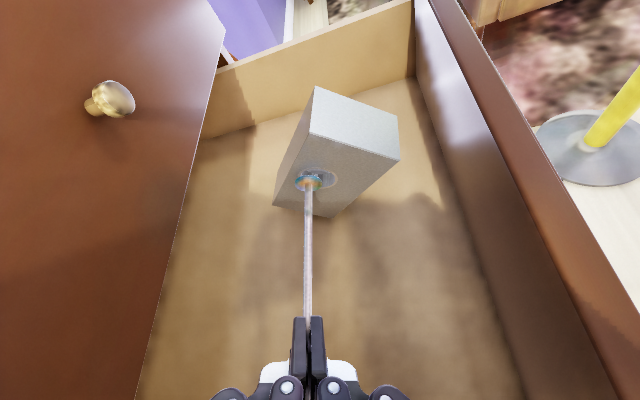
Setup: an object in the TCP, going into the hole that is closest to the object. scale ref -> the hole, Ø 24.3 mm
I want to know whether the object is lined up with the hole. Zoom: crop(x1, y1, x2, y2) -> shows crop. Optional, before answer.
crop(240, 120, 410, 290)
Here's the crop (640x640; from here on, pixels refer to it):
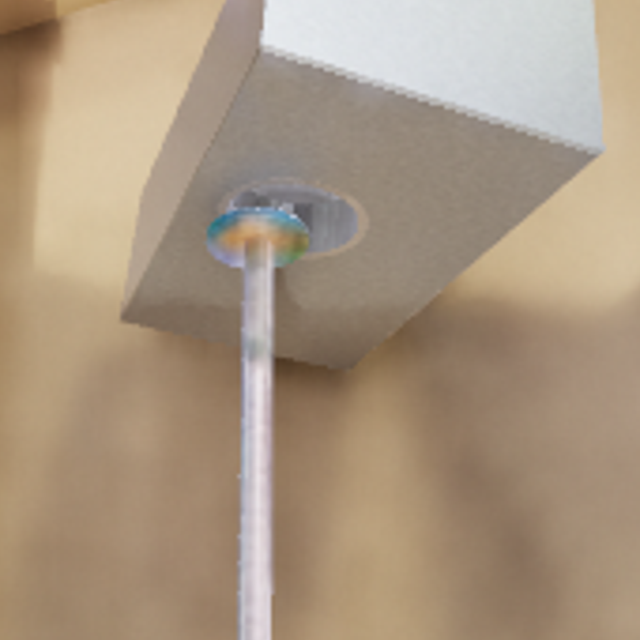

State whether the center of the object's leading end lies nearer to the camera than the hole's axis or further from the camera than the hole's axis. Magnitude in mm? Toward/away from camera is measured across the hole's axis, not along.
0.5 mm further

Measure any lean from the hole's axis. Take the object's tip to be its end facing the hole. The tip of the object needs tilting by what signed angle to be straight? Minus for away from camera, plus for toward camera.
+2°

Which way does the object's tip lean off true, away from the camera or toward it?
Away

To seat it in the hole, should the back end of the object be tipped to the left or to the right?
left

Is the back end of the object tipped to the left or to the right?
right
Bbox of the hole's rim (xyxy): [226, 183, 358, 253]
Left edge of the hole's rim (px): [226, 214]
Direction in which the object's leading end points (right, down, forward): [-0.01, -0.88, 0.47]
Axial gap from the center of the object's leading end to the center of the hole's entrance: 3.5 mm
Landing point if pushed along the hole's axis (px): [259, 218]
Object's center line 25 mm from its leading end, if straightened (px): [244, 361]
